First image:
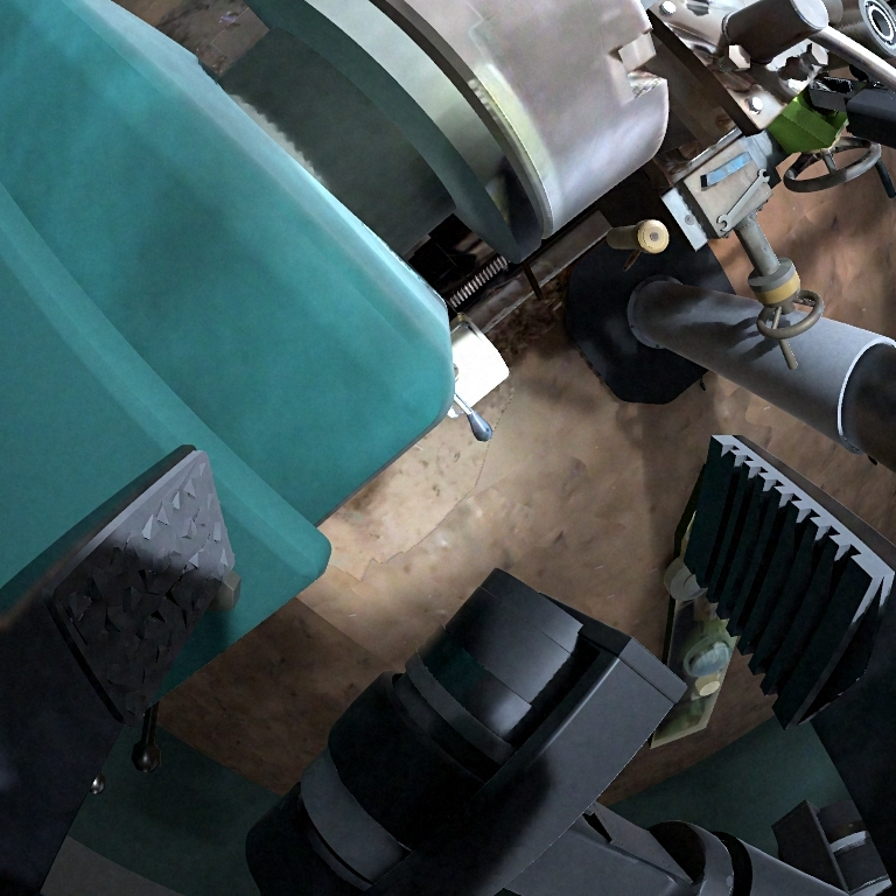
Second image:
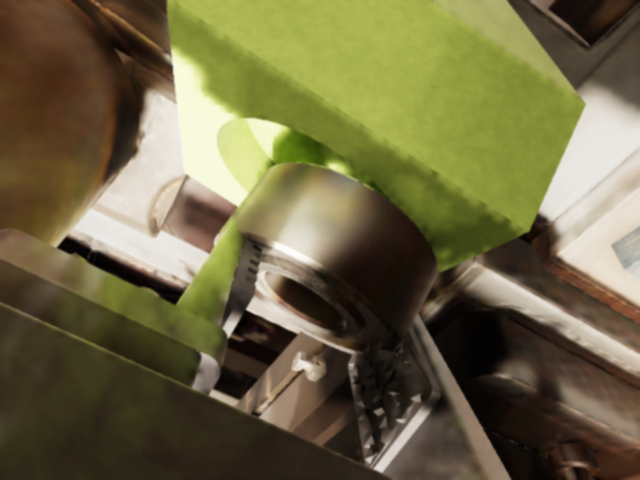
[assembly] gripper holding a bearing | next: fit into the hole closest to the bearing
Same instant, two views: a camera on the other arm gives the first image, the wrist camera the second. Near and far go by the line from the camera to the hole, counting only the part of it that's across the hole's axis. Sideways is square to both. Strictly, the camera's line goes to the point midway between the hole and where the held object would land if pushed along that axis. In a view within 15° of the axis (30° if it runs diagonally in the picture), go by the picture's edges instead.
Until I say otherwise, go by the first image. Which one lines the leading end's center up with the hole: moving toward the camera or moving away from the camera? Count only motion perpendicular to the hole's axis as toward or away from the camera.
away
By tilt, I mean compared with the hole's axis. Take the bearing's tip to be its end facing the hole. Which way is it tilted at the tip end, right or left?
left
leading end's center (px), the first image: (818, 103)
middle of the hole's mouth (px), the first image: (820, 100)
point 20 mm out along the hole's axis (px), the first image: (824, 90)
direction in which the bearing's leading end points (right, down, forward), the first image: [0.20, 0.12, 0.97]
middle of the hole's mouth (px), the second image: (308, 197)
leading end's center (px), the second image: (345, 231)
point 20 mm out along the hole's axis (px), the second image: (267, 261)
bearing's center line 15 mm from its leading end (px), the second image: (316, 278)
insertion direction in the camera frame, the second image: [0.49, -0.80, 0.33]
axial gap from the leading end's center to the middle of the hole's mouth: 2.8 mm
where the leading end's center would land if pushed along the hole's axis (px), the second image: (351, 222)
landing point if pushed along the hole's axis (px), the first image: (818, 104)
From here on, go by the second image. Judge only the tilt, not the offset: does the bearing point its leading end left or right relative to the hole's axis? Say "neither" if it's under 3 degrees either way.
neither
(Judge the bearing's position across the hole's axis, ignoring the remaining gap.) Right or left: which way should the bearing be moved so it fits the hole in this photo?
left
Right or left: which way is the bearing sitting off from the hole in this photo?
right
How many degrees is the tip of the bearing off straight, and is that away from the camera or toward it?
4°, away from the camera
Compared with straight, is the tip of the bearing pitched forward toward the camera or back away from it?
The tip is pitched back away from the camera.
